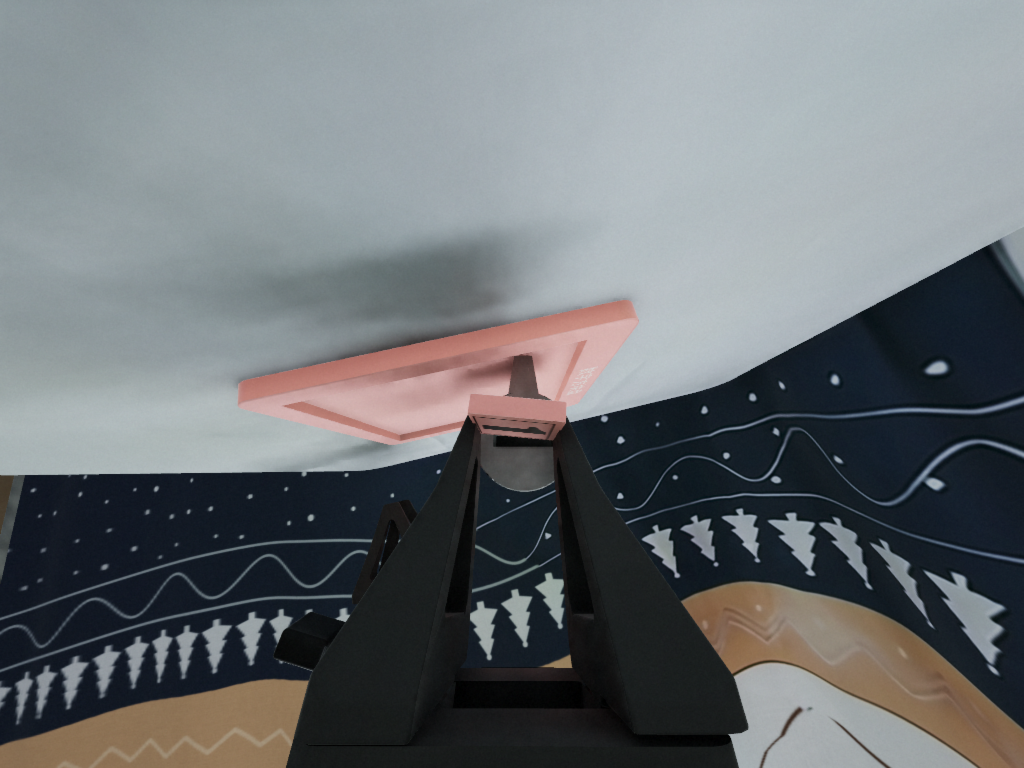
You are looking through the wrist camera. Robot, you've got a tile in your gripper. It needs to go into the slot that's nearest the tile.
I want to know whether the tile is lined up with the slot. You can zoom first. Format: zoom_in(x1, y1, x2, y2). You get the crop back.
zoom_in(460, 380, 590, 510)
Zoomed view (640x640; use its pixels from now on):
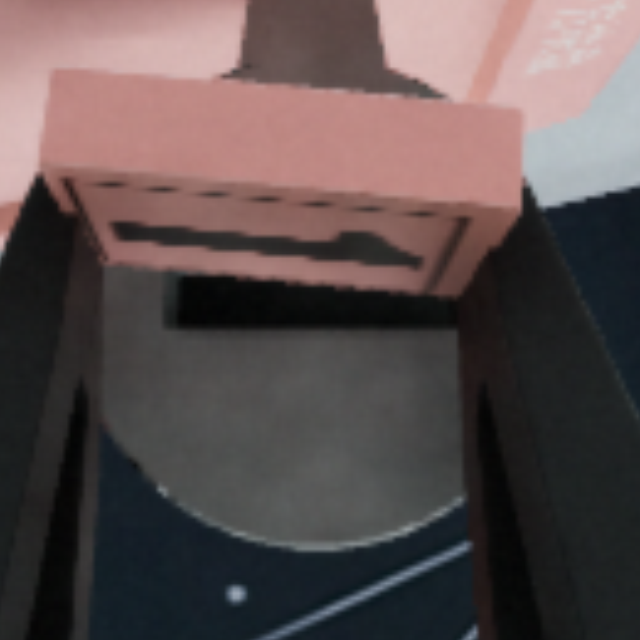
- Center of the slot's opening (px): (314, 291)
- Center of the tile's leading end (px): (280, 239)
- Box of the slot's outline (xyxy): [163, 253, 466, 329]
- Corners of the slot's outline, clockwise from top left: (165, 253), (463, 253), (466, 329), (163, 329)
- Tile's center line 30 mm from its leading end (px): (281, 135)
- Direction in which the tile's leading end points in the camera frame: [0.01, 0.35, 0.94]
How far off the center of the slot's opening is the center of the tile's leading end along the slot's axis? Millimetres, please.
Can't tell exactly when looking along the axis: probably 29 to 46 mm. A side view would help.
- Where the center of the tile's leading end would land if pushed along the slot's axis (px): (285, 294)
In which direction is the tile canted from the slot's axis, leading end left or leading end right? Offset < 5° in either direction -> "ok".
ok
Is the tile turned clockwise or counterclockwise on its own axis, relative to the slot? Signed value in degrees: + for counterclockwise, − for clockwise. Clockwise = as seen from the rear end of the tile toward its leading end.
-5.4
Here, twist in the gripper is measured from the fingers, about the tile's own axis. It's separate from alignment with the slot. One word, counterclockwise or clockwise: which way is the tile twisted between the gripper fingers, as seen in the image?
clockwise
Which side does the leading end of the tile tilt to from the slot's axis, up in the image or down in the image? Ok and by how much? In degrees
Down, 3.8°
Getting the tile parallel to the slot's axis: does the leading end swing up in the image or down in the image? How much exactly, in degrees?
Up, 3.8°
